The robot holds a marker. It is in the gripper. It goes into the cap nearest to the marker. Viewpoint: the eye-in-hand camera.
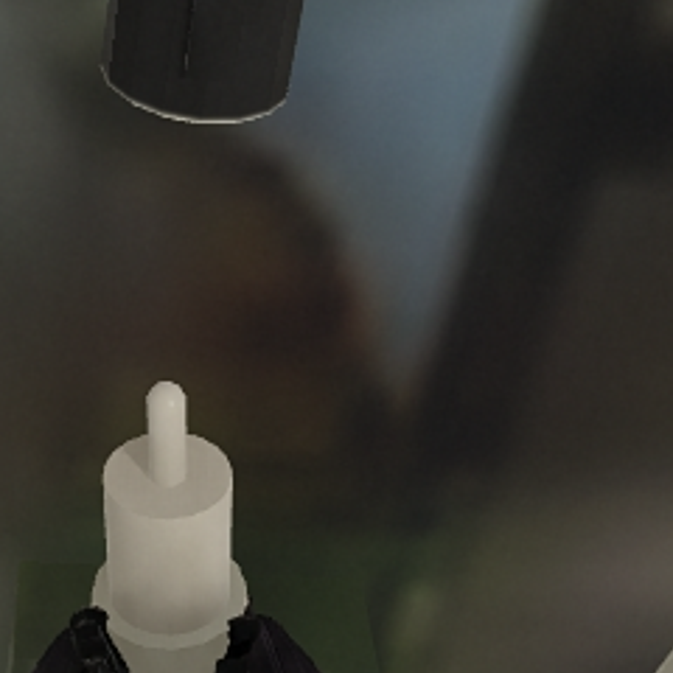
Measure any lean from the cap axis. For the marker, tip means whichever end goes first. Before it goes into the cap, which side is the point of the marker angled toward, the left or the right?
It's angled toward the left.
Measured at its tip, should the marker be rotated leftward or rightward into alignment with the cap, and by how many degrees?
Rightward, 7.7°
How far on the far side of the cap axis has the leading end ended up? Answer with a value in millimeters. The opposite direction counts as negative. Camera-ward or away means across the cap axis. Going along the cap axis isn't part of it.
-9
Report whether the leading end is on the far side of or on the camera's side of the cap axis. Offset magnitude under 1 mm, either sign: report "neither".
camera's side
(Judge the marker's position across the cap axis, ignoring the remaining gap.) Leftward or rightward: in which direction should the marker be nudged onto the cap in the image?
Leftward
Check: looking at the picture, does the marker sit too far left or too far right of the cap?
Too far right
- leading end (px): (166, 385)
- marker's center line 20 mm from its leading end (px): (170, 631)
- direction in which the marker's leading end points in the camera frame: [-0.01, -0.80, -0.60]
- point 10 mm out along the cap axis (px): (172, 233)
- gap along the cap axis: 14 mm
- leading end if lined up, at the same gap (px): (164, 286)
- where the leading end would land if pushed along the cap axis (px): (199, 169)
